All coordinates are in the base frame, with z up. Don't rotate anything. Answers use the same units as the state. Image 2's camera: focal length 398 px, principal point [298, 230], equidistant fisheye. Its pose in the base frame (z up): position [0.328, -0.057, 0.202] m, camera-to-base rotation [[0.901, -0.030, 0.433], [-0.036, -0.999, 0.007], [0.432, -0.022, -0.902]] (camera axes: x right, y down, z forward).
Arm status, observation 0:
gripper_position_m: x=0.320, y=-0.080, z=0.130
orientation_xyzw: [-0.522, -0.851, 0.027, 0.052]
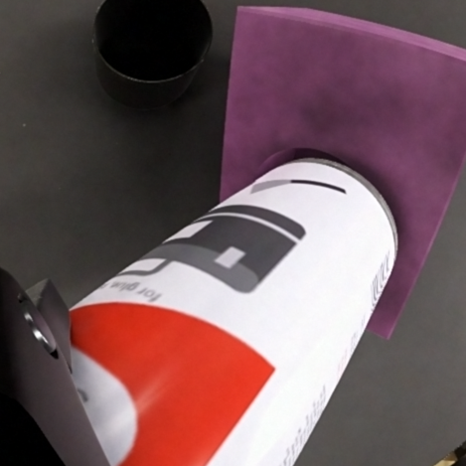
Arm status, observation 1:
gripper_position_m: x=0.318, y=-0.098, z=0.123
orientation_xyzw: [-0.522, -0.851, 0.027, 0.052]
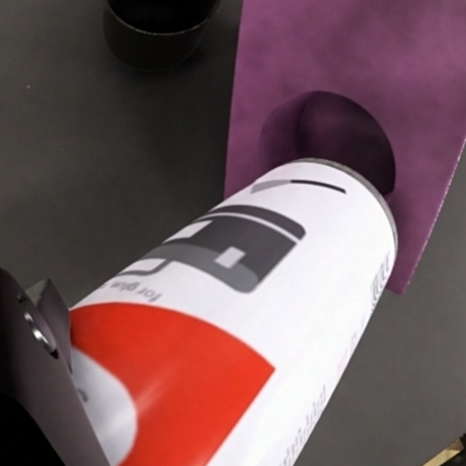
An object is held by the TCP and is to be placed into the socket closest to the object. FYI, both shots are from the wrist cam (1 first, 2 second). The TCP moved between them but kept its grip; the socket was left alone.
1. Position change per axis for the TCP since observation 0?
x=-0.002, y=-0.018, z=-0.007
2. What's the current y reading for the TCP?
-0.098
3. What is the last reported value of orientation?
[-0.522, -0.851, 0.027, 0.052]
